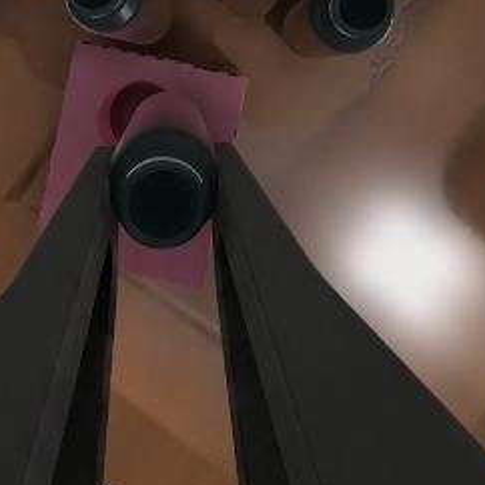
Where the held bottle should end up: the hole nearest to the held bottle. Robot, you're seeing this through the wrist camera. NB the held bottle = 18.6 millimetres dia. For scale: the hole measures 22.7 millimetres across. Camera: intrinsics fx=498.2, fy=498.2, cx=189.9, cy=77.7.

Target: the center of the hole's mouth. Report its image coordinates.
(138, 122)

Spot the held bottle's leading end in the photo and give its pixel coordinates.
(167, 126)

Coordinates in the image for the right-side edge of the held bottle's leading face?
(203, 126)

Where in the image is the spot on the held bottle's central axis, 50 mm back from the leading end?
(164, 178)

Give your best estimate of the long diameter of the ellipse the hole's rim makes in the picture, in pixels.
84 px

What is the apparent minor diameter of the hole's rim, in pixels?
83 px

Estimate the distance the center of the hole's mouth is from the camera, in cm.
13.7 cm

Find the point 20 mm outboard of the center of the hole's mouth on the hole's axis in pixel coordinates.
(123, 132)

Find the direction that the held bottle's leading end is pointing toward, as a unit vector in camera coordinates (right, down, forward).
[-0.04, -0.07, 1.00]

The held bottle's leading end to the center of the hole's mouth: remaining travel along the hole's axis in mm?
Hard to tell from nearly end-on: probably 0 to 6 mm. A look from the side would settle it.

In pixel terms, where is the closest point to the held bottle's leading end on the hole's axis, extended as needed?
(136, 124)

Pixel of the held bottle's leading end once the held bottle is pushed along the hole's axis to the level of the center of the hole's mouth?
(168, 125)

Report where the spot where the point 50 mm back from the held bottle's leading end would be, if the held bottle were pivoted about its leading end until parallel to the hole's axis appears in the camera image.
(130, 163)

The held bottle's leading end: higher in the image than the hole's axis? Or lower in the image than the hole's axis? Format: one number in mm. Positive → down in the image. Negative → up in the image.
+1

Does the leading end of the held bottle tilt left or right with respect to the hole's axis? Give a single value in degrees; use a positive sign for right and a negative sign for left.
-6

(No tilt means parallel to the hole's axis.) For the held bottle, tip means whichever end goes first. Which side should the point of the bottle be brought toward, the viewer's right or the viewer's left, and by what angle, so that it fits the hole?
The viewer's right, 6°

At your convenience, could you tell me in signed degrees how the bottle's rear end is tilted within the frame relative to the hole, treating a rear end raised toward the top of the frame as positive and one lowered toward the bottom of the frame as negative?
-3°
